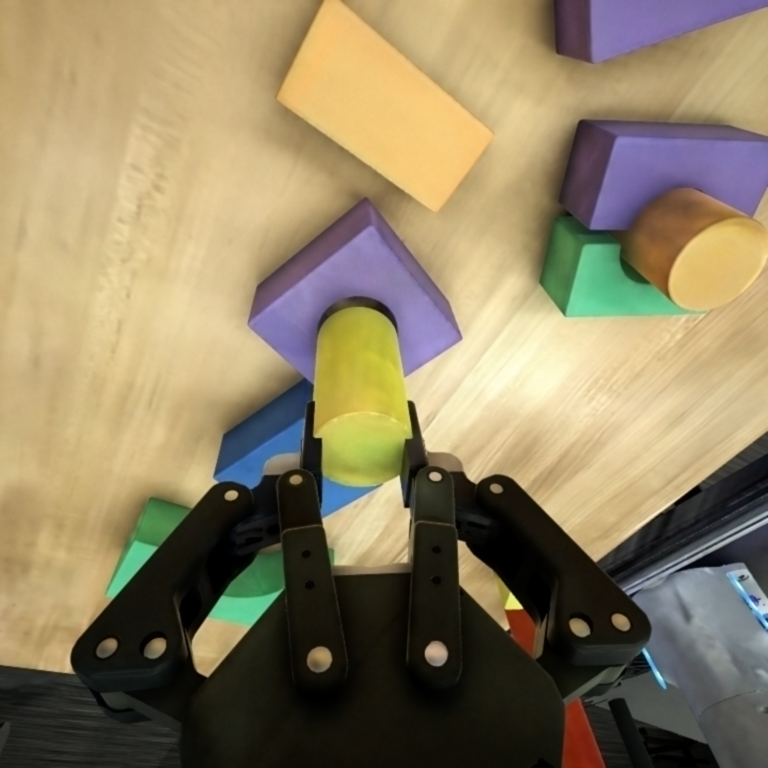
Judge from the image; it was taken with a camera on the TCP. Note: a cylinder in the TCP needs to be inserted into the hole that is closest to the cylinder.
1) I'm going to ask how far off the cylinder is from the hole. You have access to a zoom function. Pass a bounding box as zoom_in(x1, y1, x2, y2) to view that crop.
zoom_in(210, 200, 500, 490)
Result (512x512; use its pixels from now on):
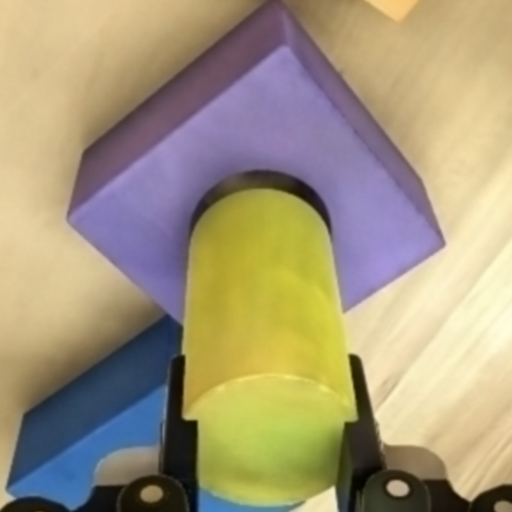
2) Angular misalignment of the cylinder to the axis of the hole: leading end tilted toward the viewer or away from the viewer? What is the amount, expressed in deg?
0 deg
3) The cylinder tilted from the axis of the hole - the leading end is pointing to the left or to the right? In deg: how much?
1 deg right
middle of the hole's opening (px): (260, 234)
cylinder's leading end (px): (260, 249)
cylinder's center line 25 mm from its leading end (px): (262, 303)
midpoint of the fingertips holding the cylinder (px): (265, 387)
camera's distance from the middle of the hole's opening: 24.1 cm
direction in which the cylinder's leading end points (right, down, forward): [-0.07, -0.61, 0.79]
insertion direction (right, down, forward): [-0.08, -0.61, 0.79]
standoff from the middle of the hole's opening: 5.0 mm
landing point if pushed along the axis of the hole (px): (259, 239)
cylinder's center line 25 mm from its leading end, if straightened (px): (264, 303)
